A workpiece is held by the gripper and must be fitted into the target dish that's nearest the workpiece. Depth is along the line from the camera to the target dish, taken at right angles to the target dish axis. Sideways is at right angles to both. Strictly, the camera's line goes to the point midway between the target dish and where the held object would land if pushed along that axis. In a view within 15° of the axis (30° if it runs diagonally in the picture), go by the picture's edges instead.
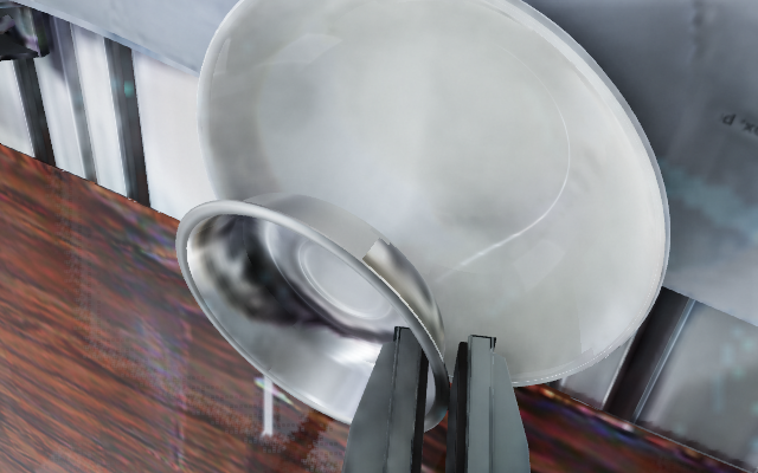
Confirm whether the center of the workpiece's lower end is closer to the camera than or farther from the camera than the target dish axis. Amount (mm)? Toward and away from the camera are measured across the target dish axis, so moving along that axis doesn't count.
20.5 mm farther

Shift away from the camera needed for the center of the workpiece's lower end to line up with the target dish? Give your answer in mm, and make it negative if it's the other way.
-20.5
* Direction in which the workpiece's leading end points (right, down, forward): [0.52, -0.65, 0.56]

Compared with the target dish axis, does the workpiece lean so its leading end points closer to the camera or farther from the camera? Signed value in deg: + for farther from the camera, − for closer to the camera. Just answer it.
-9.2
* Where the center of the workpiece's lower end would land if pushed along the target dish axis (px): [362, 257]
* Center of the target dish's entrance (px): [404, 203]
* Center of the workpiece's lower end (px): [345, 277]
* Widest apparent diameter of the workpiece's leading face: 224 px
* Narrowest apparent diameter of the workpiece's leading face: 113 px
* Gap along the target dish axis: 7.2 mm
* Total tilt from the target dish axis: 9.2°
